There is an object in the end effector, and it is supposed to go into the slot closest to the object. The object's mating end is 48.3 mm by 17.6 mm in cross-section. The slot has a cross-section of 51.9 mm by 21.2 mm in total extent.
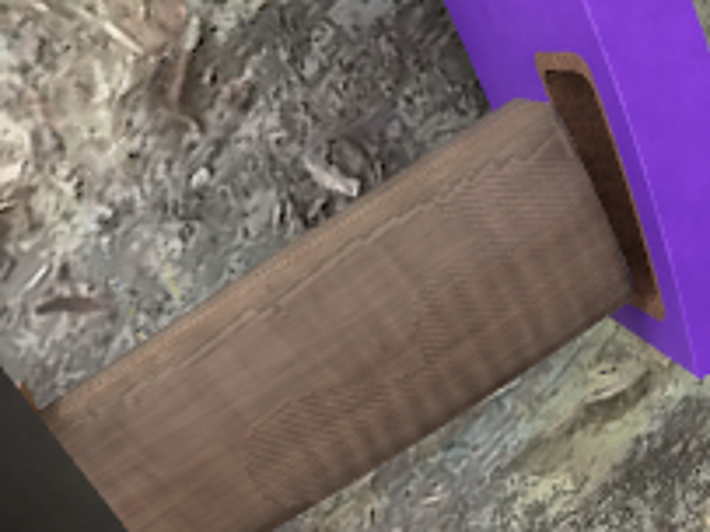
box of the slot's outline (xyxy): [539, 68, 661, 308]
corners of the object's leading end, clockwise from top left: (519, 94), (557, 99), (641, 297), (602, 276)
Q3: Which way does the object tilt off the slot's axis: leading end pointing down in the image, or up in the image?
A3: up
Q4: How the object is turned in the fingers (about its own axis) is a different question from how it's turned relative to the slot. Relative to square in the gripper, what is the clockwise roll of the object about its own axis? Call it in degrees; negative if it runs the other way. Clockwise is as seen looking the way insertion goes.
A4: 3
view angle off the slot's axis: 66°
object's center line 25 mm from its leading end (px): (491, 255)
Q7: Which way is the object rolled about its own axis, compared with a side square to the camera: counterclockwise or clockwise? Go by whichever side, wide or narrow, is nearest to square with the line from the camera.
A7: clockwise
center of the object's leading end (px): (583, 194)
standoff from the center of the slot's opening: 4.4 mm
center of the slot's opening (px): (603, 186)
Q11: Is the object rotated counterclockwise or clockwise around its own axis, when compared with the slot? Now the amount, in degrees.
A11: 1° clockwise
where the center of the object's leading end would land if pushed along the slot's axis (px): (599, 186)
